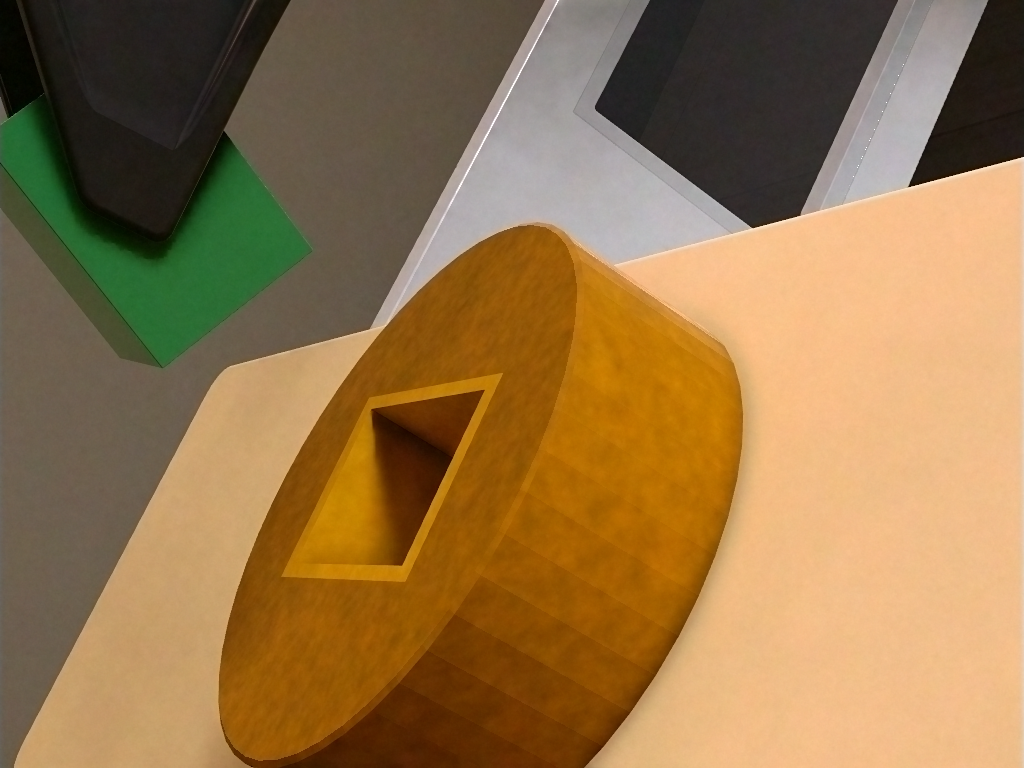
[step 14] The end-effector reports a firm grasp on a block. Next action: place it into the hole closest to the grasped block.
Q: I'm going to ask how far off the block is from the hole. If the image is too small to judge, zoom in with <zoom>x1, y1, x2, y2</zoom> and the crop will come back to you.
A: <zoom>130, 130, 710, 710</zoom>
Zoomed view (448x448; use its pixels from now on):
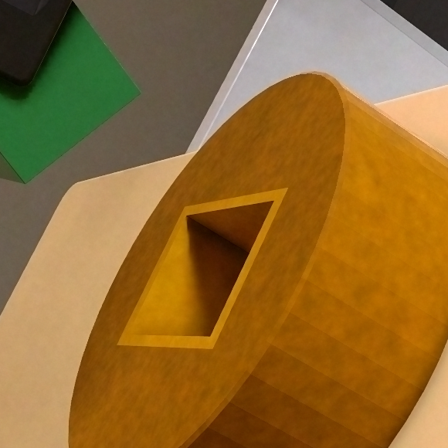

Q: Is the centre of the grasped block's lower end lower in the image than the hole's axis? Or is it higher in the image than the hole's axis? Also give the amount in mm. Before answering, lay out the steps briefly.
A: Leading end at (62, 137), hole at (197, 271)
Gap along the axis ≈ 33.7 mm
Pushed straight in, it lands at (208, 224)
Its miss has a component of 45.4 px toward the top of the picture
Scale that way ≈ 5.19 px/mm
Offset = 45.4 / 5.19 = 8.7 mm
Answer: 8.7 mm higher

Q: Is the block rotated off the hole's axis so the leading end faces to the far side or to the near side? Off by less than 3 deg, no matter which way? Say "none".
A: near side

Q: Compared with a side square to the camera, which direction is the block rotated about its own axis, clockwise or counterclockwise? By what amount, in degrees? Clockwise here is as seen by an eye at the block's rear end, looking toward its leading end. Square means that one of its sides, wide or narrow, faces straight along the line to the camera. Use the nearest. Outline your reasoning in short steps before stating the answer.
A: Across its leading end, its midline runs from (7, 180) to (116, 95)
Square to the camera, that would run from (6, 179) to (118, 95)
So it's rolled about 9° counterclockwise
Answer: 9 deg counterclockwise

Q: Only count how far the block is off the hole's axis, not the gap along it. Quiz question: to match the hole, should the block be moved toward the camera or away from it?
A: Toward it

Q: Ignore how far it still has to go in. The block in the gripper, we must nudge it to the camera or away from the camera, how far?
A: To the camera, 7.8 mm.

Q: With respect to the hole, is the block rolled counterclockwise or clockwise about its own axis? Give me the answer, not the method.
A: clockwise
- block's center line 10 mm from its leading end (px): (29, 94)
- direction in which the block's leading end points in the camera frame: [0.57, 0.78, 0.26]
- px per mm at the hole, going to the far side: 1.8
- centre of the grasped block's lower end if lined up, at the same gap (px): (46, 182)
